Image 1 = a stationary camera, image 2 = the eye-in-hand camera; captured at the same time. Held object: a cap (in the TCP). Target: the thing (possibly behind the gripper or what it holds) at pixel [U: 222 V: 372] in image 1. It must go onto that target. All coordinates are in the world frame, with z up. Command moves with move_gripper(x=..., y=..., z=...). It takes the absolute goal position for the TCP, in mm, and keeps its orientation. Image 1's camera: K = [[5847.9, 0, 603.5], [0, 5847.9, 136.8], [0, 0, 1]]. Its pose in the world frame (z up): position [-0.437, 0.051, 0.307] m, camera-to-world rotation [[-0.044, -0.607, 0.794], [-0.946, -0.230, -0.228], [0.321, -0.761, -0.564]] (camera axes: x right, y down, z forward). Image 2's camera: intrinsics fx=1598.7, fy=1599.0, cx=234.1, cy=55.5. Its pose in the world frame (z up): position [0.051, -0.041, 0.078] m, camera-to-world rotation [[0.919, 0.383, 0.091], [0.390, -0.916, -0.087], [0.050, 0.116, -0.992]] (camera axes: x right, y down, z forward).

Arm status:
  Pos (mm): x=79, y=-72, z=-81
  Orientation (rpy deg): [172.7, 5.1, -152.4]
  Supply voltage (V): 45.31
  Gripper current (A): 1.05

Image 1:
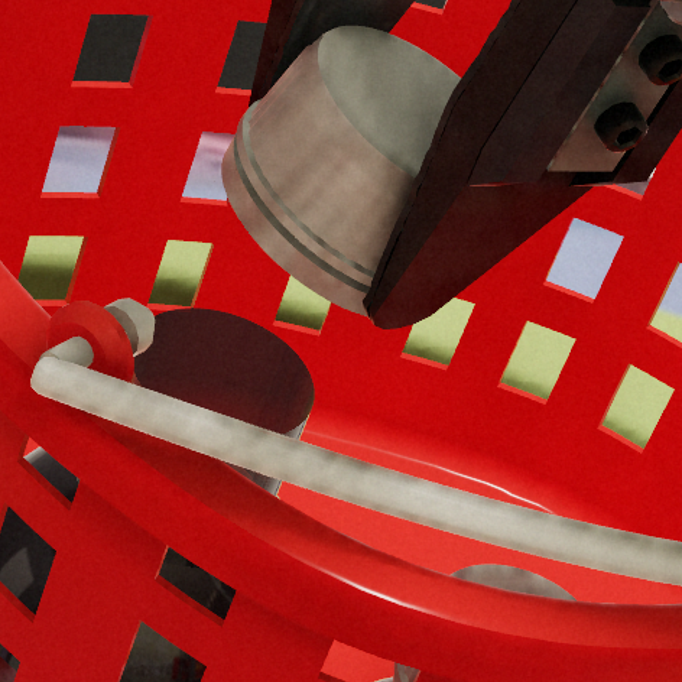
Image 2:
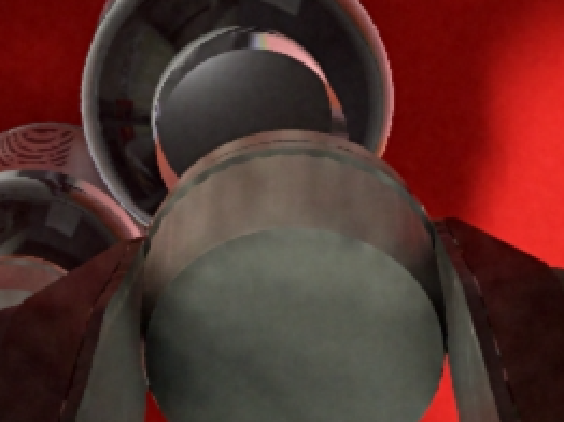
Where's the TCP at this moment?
x=79, y=-72, z=-81
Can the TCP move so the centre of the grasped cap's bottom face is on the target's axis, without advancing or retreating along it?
move_gripper(x=73, y=-66, z=-81)
